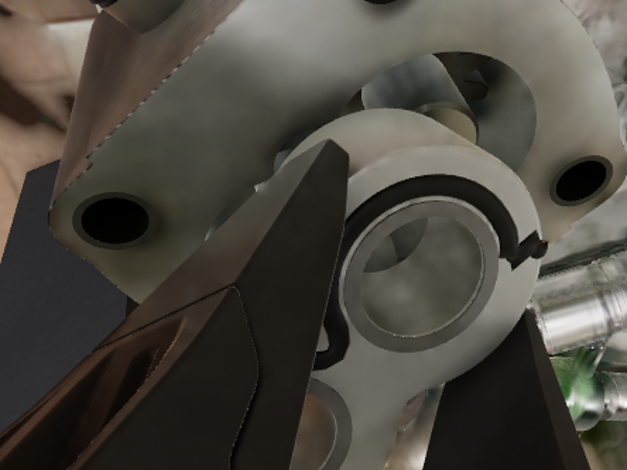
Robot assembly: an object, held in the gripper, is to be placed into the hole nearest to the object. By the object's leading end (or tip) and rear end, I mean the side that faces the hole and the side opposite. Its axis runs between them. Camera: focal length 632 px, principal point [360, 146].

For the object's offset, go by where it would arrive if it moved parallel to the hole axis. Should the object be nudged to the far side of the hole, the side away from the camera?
No
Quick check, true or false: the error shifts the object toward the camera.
False
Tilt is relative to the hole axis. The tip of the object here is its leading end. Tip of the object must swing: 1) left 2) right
2
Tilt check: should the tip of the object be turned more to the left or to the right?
right
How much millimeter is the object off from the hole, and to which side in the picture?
14.4 mm to the left
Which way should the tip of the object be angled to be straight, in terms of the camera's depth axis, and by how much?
Toward the camera, 18.8°
